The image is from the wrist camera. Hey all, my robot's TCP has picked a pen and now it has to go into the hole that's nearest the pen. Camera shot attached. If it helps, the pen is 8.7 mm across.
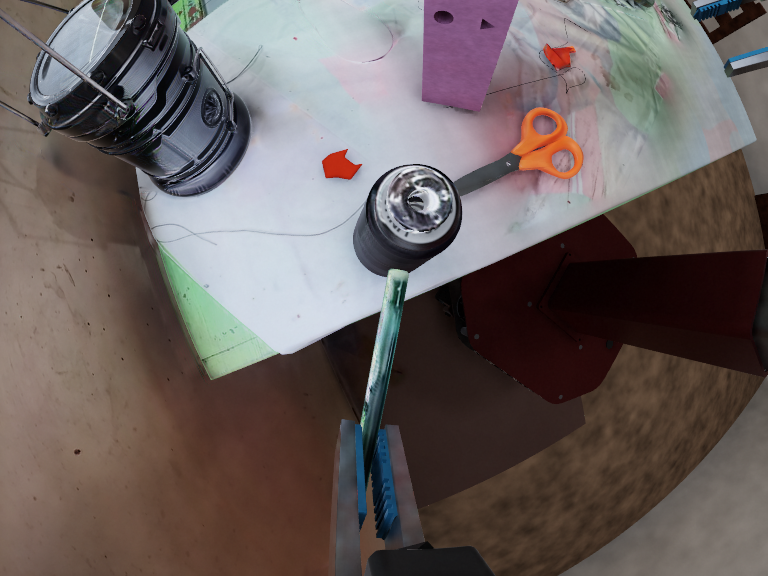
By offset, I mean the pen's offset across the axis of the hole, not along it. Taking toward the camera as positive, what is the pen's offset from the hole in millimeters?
-2.7 mm
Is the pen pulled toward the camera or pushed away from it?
pushed
